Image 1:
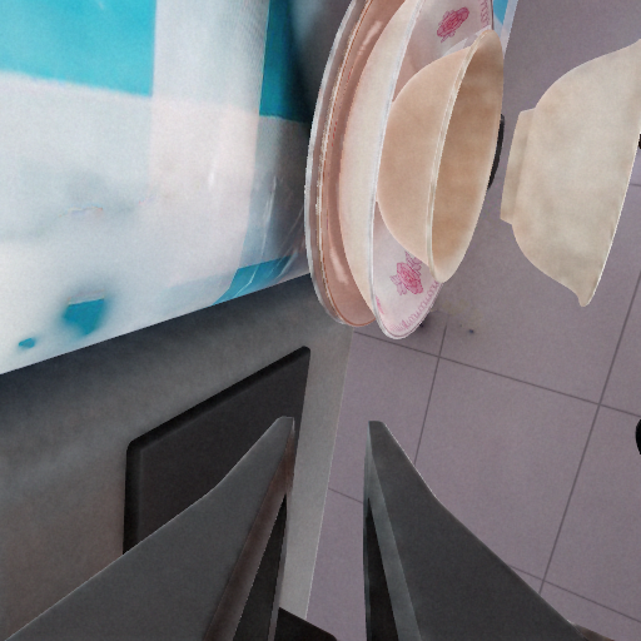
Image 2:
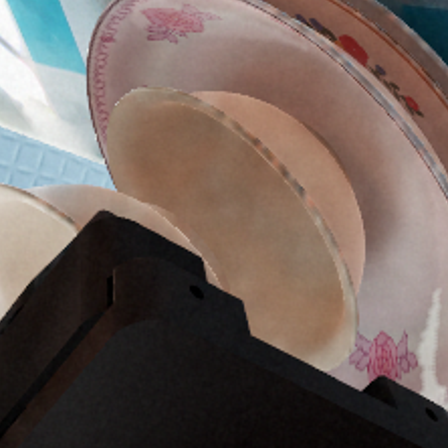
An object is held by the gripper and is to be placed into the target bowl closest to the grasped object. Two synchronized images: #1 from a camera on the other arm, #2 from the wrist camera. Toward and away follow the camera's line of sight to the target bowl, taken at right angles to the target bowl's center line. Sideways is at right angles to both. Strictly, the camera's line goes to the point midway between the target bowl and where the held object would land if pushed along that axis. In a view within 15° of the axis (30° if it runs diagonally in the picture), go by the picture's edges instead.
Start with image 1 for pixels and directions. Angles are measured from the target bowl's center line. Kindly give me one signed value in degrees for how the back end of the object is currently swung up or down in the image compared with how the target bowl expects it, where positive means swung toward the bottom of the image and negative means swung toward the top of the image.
-3°
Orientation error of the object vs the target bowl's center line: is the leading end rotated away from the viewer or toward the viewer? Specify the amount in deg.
toward, 5°
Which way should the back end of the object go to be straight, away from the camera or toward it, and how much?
Toward the camera, 5 degrees.
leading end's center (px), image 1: (511, 166)
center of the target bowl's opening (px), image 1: (469, 163)
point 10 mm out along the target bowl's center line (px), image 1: (490, 166)
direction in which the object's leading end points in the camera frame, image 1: [-0.92, -0.19, 0.33]
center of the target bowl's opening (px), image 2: (218, 235)
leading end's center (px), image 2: (175, 265)
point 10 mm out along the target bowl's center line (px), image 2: (197, 252)
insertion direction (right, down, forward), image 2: [0.71, -0.53, 0.46]
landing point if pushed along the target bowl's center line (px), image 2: (215, 231)
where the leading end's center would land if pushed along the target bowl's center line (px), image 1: (469, 160)
